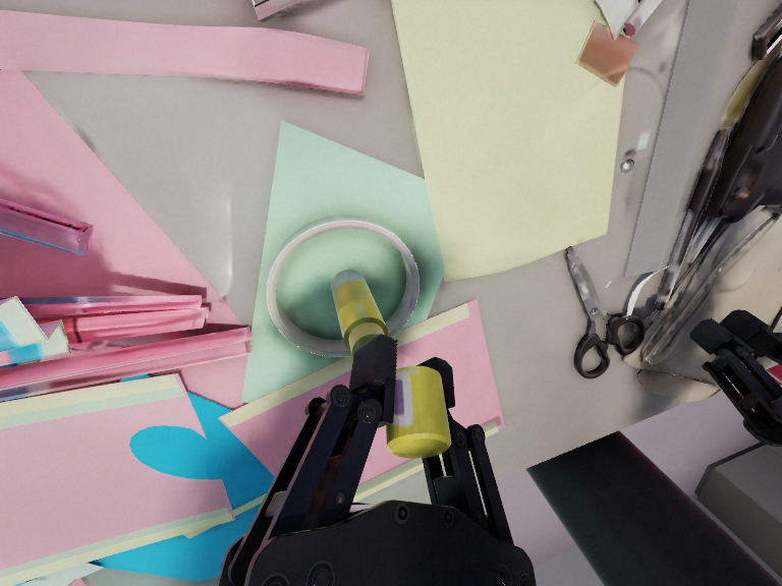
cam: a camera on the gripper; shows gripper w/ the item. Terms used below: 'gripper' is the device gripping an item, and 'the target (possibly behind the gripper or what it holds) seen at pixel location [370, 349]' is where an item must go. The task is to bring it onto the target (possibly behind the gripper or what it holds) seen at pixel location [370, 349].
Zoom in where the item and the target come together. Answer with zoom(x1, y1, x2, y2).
zoom(270, 270, 510, 510)
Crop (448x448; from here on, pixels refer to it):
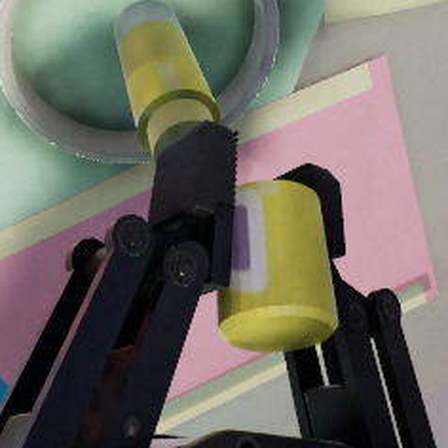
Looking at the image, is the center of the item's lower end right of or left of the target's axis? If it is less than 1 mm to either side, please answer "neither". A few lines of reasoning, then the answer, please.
Leading end at (266, 206), target at (188, 149)
Gap along the axis ≈ 25.5 mm
Pushed straight on, it lands at (232, 132)
Its miss has a component of 47.5 px right
Scale that way ≈ 4.33 px/mm
Offset = 47.5 / 4.33 = 11.0 mm
=> Right
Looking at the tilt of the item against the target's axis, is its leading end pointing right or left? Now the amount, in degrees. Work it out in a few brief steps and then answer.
Leading end at (266, 206)
20 mm back along its center line: (276, 311)
If it were straight, that would be at (304, 287)
The difference has a component of 34.1 px left
At about 5.82 px/mm, that's 34.1 / 5.82 = 5.9 mm
Its rear end leans asin(5.9 / 20) = 17° that way, so its leading end points right
=> 17 degrees right
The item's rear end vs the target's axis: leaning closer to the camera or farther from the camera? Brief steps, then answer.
If it were straight, the item would be seen about 46° from end-on
It's seen about 62° from end-on
Its rear end leans 62 - 46 = 16° farther from the camera, so its leading end points closer to the camera
=> Farther
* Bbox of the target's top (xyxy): [153, 120, 221, 177]
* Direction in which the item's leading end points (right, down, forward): [-0.04, -0.73, 0.68]
